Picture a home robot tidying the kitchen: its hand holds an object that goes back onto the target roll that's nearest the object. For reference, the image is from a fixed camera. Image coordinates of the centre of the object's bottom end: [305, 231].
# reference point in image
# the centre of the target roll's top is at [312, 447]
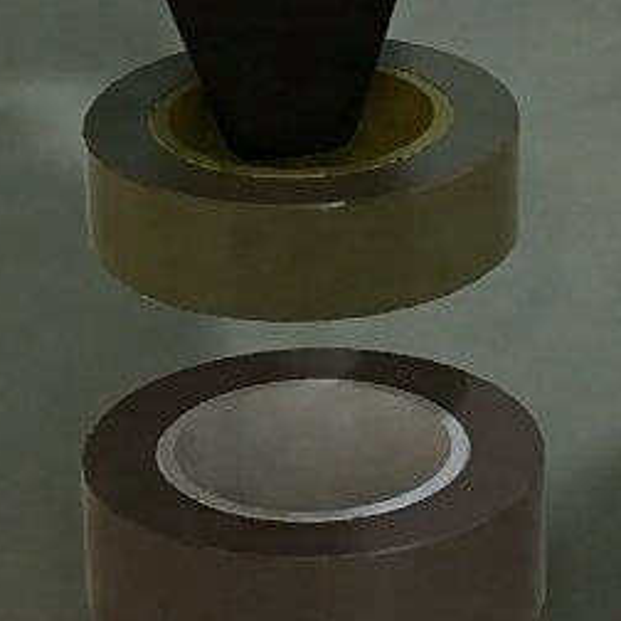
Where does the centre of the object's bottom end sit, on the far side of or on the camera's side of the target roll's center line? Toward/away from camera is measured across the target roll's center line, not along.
Far side

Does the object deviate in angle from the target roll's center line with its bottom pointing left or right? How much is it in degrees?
0°
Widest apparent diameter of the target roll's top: 463 px
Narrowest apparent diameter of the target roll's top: 211 px
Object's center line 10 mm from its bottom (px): [301, 126]
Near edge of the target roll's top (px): [315, 557]
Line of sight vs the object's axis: 66°
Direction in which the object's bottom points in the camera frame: [0.02, 0.89, 0.45]
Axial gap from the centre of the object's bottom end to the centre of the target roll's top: 19.3 mm
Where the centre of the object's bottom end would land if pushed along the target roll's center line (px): [310, 427]
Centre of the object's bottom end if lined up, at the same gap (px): [307, 249]
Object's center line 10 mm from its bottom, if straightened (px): [302, 127]
